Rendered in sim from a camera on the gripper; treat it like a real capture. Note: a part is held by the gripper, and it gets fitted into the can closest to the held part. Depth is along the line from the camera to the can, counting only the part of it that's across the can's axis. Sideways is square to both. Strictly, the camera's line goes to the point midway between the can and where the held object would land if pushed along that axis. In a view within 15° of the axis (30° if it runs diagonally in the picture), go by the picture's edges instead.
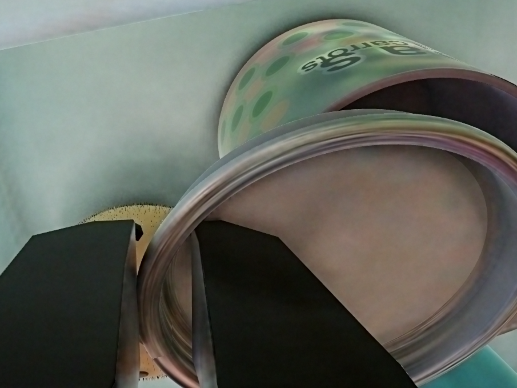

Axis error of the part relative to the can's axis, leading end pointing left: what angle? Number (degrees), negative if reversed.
-6
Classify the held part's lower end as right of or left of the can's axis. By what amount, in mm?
Left, 14.8 mm
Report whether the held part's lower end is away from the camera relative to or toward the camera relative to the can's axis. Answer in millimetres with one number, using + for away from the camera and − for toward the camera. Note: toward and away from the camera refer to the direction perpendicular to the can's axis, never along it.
-11.9
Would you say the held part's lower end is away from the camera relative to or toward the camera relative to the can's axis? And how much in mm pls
Toward, 11.9 mm
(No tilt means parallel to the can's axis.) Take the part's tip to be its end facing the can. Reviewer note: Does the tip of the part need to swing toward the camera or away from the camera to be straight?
The tip needs to swing 10° away from the camera.
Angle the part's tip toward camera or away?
away
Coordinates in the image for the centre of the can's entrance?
(412, 232)
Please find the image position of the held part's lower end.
(329, 259)
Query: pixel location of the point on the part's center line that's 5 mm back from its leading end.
(338, 281)
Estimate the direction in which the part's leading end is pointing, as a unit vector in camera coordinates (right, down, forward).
[-0.12, -0.58, 0.80]
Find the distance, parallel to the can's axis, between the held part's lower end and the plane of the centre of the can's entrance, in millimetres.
8.8 mm
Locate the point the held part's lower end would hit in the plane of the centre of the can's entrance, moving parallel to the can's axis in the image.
(315, 232)
